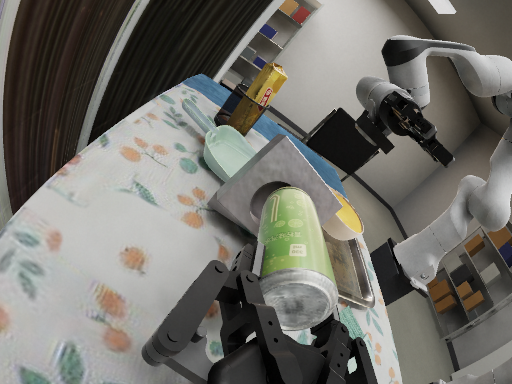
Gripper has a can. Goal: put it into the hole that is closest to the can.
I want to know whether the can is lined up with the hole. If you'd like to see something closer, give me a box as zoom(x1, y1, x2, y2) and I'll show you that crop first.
zoom(210, 90, 460, 340)
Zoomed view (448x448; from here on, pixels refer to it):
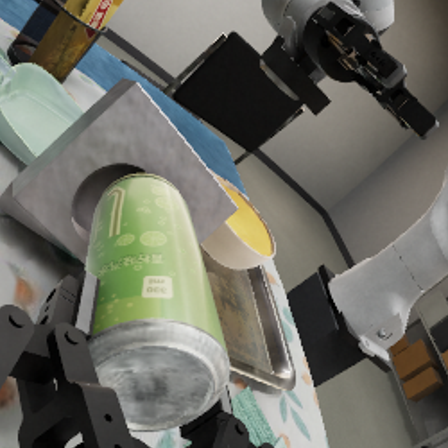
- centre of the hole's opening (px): (118, 209)
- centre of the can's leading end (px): (141, 215)
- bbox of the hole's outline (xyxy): [71, 163, 162, 251]
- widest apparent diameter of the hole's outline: 94 px
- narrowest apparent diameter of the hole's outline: 85 px
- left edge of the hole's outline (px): (71, 211)
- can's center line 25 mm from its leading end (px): (142, 233)
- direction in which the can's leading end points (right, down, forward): [0.10, -0.36, 0.93]

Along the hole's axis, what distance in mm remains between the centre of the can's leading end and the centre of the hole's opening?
Can't tell exactly from this far: roughly 0 to 15 mm. A closer look would settle it.

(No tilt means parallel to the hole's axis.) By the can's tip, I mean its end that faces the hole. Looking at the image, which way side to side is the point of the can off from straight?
Right

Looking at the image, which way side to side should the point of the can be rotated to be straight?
Left

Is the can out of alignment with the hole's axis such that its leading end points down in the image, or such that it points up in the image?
up

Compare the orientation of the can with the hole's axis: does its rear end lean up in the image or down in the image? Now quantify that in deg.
down, 3°
